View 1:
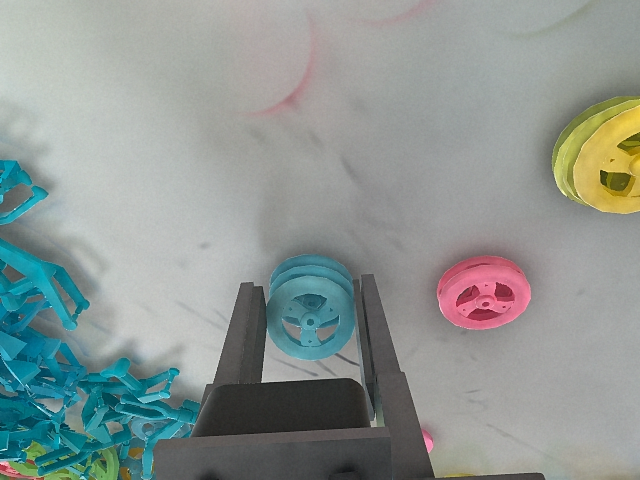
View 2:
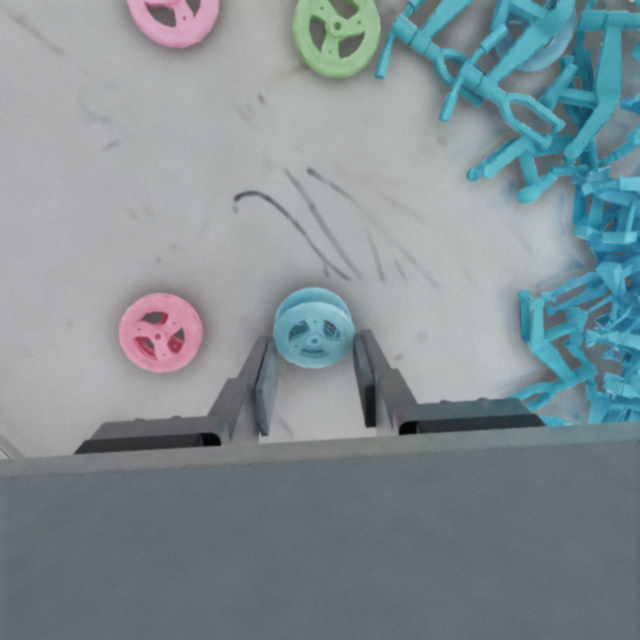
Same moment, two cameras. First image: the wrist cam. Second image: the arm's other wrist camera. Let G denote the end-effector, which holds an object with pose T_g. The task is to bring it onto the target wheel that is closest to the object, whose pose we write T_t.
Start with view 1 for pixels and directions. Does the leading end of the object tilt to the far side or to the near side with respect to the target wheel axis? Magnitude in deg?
far side, 24°
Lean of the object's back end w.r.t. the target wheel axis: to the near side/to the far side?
near side
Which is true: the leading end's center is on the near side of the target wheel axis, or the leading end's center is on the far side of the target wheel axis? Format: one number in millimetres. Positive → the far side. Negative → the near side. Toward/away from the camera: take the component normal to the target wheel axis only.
-0.5
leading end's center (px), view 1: (310, 315)
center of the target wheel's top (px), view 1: (311, 304)
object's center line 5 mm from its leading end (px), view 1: (310, 322)
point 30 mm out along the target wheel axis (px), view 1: (306, 378)
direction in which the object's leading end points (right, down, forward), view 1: [0.00, -0.29, 0.96]
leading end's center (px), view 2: (314, 332)
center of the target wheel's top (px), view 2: (313, 327)
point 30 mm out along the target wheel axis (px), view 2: (318, 351)
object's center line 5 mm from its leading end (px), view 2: (314, 341)
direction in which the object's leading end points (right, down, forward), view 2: [-0.03, -0.62, 0.79]
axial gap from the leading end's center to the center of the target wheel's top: 5.7 mm
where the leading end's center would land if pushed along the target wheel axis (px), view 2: (313, 328)
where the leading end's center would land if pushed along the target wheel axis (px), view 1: (311, 303)
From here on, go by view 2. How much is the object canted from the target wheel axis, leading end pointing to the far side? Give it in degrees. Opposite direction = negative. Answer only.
-23
